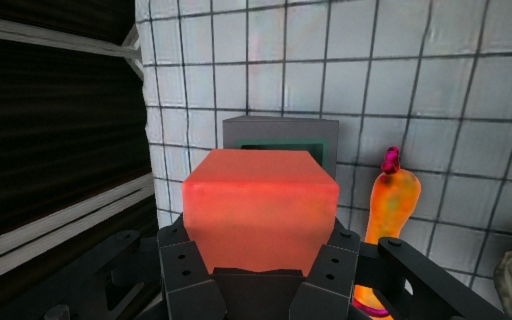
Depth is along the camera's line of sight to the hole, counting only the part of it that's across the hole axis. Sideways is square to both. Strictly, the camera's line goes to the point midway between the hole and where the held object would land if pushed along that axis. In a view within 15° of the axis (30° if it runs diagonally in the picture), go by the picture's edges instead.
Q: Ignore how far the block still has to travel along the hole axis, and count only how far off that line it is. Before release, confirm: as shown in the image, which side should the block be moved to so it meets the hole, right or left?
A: Right
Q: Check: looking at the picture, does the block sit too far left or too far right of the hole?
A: Too far left
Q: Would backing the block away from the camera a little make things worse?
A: No
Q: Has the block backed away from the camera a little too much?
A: No
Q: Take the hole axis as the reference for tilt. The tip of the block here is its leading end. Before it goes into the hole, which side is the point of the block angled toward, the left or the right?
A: It's angled toward the right.
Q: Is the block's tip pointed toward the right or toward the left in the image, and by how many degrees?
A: Toward the right, 9°
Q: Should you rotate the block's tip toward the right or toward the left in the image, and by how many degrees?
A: Toward the left, 9°
